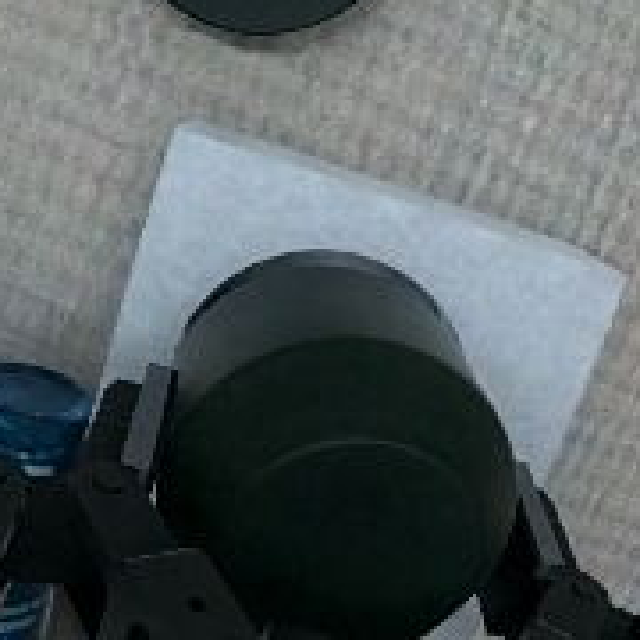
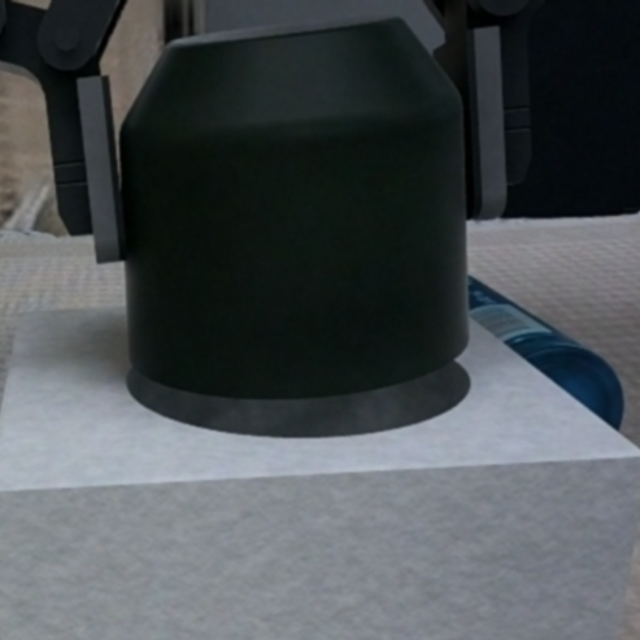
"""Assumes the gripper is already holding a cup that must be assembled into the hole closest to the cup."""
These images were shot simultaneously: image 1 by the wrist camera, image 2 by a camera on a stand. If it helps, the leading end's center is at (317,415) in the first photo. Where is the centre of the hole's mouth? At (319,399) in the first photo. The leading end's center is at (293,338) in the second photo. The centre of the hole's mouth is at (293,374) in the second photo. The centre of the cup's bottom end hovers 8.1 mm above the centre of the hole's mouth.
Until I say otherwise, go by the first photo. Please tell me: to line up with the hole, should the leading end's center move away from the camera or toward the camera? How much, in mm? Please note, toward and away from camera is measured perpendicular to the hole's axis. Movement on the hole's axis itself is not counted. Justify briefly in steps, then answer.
The first photo: leading end at (317,415), hole at (319,399)
The second photo: leading end at (293,338), hole at (293,374)
Let g be the gap along the axis, d the offset away from the first photo's camera, and s the offset to the right in the first photo
s ≈ -0.7 mm
In the first photo it looks 4.1 mm out along the axis: 0.36 g + 0.93 d = 4.1
In the second photo it looks 8.1 mm out along the axis: 0.95 g + 0.27 d - 0.18 s = 8.1
Solving: g = 8.0 mm, d = 1.3 mm
Answer: 1.3 mm toward

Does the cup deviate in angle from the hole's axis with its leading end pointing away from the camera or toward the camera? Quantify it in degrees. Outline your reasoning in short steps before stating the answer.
If it were straight, the cup would be seen about 22° from end-on
It's seen about 23° from end-on
Its back end leans 23 - 22 = 1° away from the camera, so its leading end points toward the camera
Answer: 1 deg toward

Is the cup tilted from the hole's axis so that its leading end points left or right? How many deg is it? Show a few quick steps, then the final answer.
Leading end at (317,415)
50 mm back along its center line: (341,513)
If it were straight, that would be at (326,512)
The difference has a component of 15.0 px right
At about 5.25 px/mm, that's 15.0 / 5.25 = 2.9 mm
Its back end leans asin(2.9 / 50) = 3° that way, so its leading end points left
Answer: 3 deg left
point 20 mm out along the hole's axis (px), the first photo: (322,429)
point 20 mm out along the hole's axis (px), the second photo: (294,289)
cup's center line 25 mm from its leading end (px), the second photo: (289,230)
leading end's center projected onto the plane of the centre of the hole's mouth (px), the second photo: (292,372)
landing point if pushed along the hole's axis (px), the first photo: (316,404)

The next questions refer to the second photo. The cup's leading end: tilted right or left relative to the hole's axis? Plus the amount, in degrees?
3 deg right

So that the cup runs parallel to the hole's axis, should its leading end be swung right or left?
left

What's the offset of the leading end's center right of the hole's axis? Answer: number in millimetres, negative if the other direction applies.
-0.1
